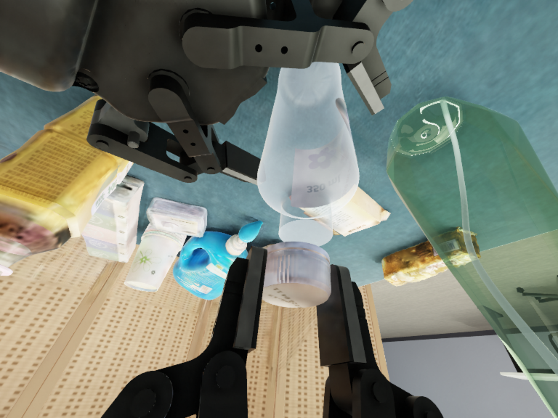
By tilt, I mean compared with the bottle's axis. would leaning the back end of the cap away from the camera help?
yes
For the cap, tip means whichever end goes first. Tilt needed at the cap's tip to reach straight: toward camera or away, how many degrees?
Toward, 3°
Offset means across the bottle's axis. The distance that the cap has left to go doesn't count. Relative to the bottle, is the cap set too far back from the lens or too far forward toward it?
Too far back from the lens, 9.9 mm.
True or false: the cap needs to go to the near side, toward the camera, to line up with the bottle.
True
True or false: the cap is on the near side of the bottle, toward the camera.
False
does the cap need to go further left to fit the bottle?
no
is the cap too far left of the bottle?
yes
